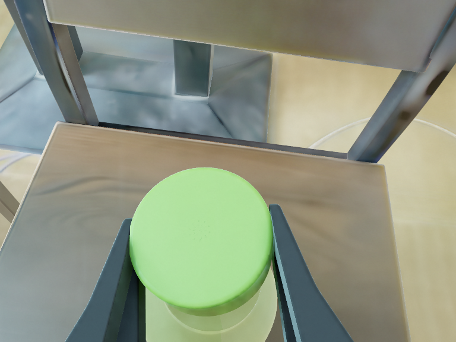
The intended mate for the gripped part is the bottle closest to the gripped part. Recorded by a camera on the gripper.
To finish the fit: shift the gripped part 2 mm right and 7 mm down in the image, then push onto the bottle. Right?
No. Swing the gripped part's top 10° right, pivoting on its lower end. Then make that move, and push it straight on.
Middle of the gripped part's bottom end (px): [208, 249]
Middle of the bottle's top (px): [211, 276]
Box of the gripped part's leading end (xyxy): [145, 191, 272, 316]
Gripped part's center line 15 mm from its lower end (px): [202, 237]
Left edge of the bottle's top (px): [159, 275]
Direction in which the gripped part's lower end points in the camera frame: [0.08, 0.45, 0.89]
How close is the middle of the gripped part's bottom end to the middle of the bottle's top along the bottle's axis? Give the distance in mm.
Hard to tell when looking along the axis: about 11 to 28 mm. A look from the side would settle it.
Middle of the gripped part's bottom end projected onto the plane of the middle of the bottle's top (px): [206, 260]
